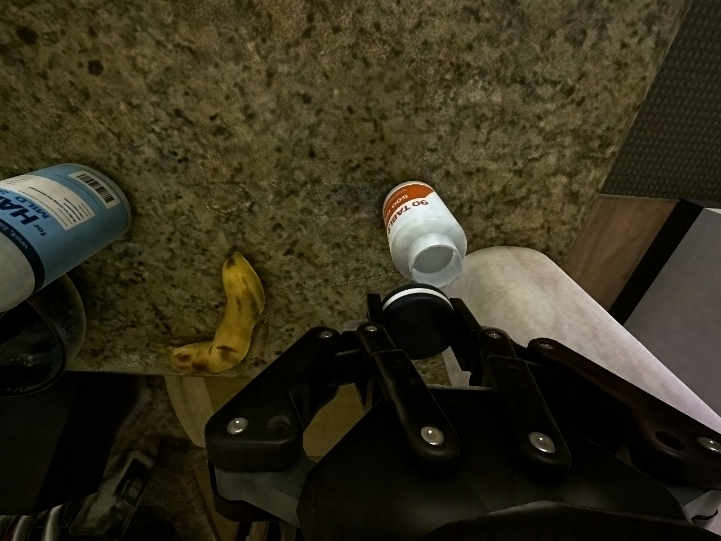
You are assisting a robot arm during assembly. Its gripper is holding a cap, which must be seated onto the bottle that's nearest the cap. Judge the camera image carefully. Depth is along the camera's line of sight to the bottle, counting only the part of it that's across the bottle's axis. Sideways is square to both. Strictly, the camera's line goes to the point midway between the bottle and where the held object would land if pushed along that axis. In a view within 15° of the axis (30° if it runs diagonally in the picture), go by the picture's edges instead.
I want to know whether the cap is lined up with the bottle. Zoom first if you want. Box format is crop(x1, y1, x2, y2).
crop(320, 230, 520, 430)
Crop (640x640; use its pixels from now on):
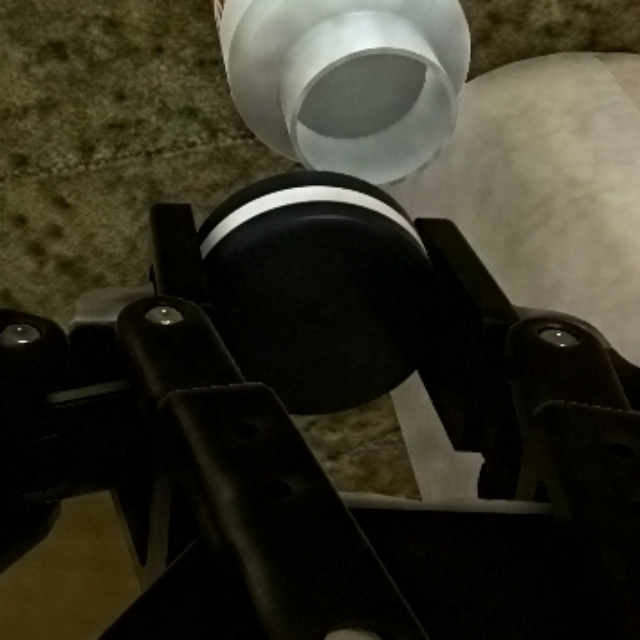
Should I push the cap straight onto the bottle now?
No. Swing the cap's rear end 4 deg further from the camera, pivoting on its leading end. Move the cap 20.2 mm to the right and 4.1 mm nearer to the camera. Then push it straight on.
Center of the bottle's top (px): (373, 121)
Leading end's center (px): (302, 270)
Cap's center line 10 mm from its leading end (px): (312, 307)
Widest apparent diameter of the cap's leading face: 237 px
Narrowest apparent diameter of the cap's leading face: 191 px
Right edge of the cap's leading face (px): (418, 235)
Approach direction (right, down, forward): [-0.01, -0.52, 0.85]
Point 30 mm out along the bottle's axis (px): (415, 216)
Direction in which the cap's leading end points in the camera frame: [0.01, -0.46, 0.89]
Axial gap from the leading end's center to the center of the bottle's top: 30.0 mm
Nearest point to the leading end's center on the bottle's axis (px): (415, 216)
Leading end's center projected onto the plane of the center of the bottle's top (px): (277, 171)
